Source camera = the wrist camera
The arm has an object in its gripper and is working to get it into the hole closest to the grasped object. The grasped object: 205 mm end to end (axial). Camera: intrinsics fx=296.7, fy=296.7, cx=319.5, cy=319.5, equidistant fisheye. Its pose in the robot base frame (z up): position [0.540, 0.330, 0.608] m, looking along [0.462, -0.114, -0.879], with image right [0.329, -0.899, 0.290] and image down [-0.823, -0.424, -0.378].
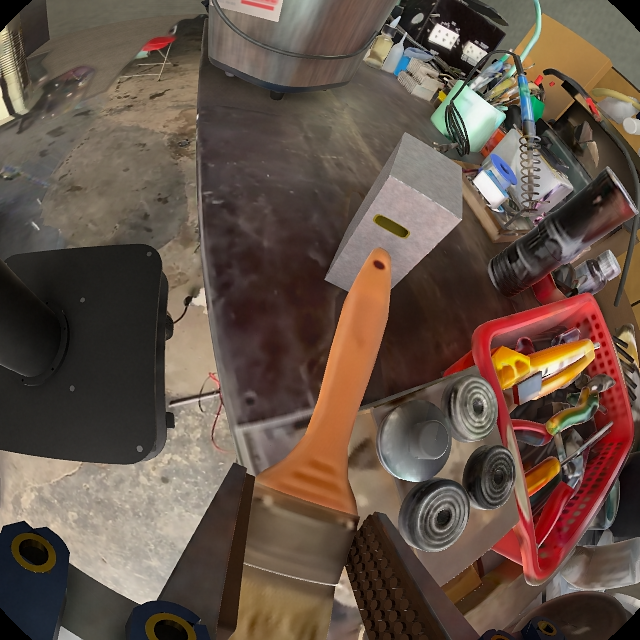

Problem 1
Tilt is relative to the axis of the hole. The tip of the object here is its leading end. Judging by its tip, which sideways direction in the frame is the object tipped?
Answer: Left
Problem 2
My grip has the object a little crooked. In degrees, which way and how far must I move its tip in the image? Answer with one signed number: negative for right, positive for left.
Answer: -2°
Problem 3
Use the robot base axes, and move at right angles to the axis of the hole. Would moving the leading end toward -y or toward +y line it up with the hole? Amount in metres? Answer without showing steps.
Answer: 0.0003 m -y
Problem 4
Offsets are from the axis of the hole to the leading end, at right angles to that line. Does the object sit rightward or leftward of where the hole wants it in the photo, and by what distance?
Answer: Leftward, 1.1 mm
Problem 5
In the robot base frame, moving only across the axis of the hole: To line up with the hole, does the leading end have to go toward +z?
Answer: Yes
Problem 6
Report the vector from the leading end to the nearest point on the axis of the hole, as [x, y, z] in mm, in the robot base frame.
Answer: [0.0, -0.3, 2.9]
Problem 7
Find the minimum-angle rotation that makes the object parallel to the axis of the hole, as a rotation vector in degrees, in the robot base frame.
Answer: [0, -8, 1]
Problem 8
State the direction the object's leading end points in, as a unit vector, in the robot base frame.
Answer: [0.99, -0.02, -0.14]
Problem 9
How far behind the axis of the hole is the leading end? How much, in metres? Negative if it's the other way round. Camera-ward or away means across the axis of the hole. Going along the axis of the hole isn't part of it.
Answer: +0.0027
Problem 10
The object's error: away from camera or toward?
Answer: Away from the camera.
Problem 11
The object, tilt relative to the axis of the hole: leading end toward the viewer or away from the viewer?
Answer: Away
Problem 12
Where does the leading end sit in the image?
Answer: (382, 250)
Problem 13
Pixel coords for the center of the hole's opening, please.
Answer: (391, 226)
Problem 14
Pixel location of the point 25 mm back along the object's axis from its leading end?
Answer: (374, 280)
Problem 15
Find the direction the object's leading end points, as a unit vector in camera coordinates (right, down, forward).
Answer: [0.30, -0.75, 0.58]
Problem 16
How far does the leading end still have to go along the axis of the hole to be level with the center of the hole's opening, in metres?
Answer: 0.0189 m
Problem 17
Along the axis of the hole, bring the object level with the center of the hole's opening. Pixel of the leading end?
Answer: (388, 229)
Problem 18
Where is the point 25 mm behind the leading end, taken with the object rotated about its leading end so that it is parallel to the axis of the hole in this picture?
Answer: (371, 284)
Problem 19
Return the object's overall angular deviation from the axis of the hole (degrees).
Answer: 8
